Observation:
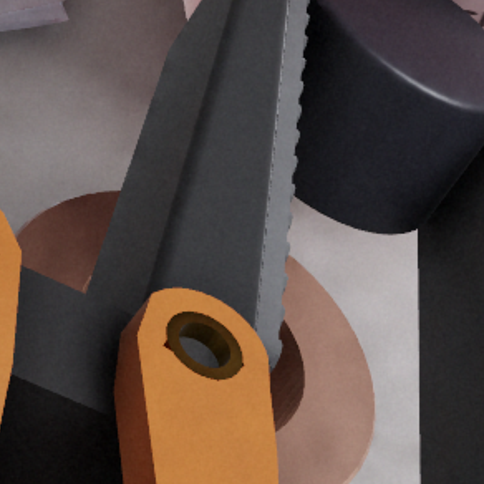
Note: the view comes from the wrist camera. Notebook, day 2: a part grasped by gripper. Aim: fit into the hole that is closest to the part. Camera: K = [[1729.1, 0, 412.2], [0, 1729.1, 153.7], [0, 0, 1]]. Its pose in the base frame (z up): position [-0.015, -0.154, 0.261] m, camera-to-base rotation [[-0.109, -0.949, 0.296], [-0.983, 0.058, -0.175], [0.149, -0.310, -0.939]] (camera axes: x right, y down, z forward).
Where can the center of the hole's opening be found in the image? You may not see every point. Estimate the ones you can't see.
(194, 342)
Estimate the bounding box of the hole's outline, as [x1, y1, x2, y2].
[78, 248, 304, 443]
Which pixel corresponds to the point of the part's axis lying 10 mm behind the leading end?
(377, 86)
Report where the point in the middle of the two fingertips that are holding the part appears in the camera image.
(369, 81)
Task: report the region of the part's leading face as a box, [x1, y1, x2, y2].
[226, 75, 428, 237]
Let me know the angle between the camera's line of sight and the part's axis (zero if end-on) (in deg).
63
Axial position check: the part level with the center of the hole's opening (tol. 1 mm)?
No
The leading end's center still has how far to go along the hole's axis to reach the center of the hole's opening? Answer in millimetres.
33.5 mm
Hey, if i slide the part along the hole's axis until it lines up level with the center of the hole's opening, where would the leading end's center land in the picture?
(203, 341)
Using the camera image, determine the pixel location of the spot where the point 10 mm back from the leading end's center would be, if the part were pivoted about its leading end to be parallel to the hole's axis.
(372, 90)
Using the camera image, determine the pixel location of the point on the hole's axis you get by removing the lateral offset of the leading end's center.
(320, 153)
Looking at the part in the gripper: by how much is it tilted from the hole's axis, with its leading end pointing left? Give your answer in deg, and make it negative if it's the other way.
+1
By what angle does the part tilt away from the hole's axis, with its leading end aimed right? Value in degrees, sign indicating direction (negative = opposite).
-1
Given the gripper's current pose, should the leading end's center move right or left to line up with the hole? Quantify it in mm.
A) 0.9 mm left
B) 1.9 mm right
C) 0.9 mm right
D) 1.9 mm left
A
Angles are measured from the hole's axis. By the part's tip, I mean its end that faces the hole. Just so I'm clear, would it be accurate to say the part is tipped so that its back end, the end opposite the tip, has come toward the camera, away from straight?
No
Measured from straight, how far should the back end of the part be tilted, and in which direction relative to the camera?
8°, toward the camera
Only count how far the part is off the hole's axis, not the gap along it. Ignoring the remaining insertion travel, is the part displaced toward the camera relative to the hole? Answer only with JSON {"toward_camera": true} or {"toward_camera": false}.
{"toward_camera": false}
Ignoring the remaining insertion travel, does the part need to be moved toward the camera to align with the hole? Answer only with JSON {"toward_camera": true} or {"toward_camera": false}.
{"toward_camera": true}
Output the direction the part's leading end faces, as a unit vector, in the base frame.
[-0.50, 0.50, -0.71]
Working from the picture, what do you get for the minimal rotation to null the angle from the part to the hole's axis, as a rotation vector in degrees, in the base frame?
[-6, -6, 0]
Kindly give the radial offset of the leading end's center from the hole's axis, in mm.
1.2
